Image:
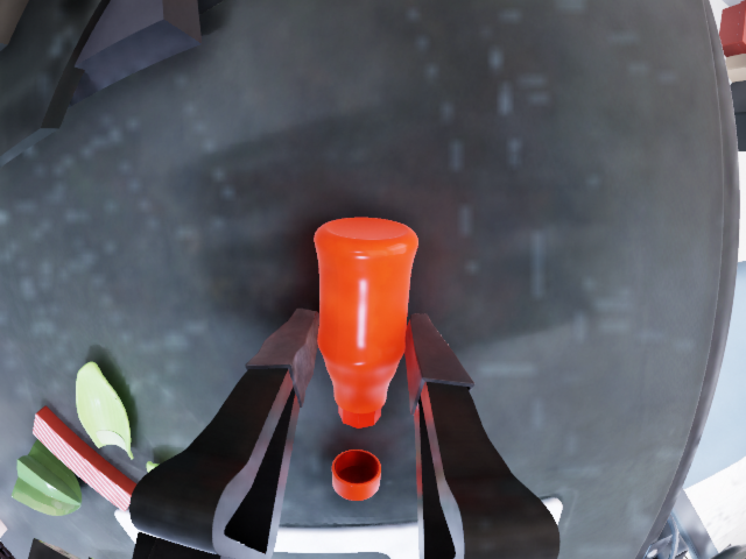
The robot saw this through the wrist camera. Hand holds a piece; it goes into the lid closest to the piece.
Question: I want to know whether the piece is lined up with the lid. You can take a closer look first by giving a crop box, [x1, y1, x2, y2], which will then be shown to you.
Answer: [200, 230, 500, 530]
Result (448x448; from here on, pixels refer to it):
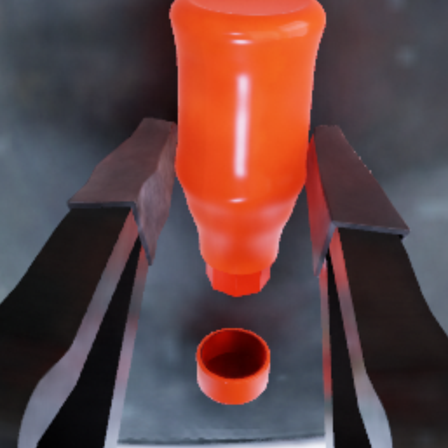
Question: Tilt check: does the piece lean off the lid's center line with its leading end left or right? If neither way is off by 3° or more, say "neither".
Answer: neither
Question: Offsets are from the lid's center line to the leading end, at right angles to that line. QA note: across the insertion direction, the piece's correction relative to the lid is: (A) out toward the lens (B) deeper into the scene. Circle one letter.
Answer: A
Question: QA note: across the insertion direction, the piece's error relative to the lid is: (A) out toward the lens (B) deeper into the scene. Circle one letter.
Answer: B
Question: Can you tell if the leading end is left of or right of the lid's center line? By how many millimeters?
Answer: 0 mm
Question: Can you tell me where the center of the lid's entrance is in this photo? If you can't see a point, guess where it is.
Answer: [233, 353]
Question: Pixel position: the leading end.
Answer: [238, 275]
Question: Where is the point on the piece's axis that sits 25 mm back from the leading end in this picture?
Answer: [240, 196]
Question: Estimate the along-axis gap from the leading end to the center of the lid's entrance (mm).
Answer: 26
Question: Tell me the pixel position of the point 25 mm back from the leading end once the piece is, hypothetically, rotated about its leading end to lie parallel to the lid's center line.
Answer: [241, 195]
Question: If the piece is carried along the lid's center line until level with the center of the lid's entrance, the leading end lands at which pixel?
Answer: [235, 340]
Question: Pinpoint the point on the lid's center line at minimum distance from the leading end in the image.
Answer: [236, 288]
